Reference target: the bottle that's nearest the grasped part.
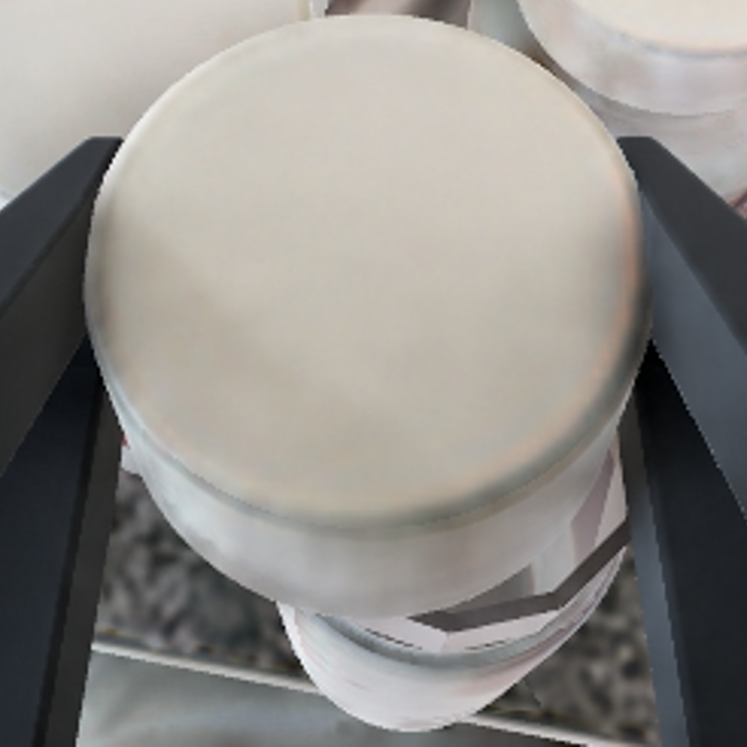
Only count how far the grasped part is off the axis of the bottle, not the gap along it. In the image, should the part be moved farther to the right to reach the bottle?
Yes
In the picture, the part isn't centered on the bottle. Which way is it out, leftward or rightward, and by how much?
Leftward, 7.3 mm
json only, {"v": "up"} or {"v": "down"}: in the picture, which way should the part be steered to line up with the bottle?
{"v": "down"}
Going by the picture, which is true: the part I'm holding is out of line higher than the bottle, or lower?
higher
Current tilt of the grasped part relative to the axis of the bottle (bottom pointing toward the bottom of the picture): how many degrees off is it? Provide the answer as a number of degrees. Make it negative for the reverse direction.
+8
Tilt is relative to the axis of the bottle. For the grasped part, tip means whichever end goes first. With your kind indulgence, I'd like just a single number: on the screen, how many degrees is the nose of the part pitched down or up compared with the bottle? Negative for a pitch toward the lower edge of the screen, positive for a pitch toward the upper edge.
-8°
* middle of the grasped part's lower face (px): (370, 365)
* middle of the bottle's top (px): (458, 410)
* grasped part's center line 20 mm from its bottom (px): (369, 252)
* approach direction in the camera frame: [-0.01, 0.47, 0.88]
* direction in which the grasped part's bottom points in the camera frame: [0.00, 0.59, 0.81]
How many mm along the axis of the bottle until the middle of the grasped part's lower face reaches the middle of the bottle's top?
Hard to tell when looking along the axis: roughly 0 to 11 mm. A look from the side would help.
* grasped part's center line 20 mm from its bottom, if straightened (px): (372, 288)
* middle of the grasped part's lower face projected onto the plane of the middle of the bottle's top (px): (370, 379)
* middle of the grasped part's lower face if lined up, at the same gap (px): (461, 396)
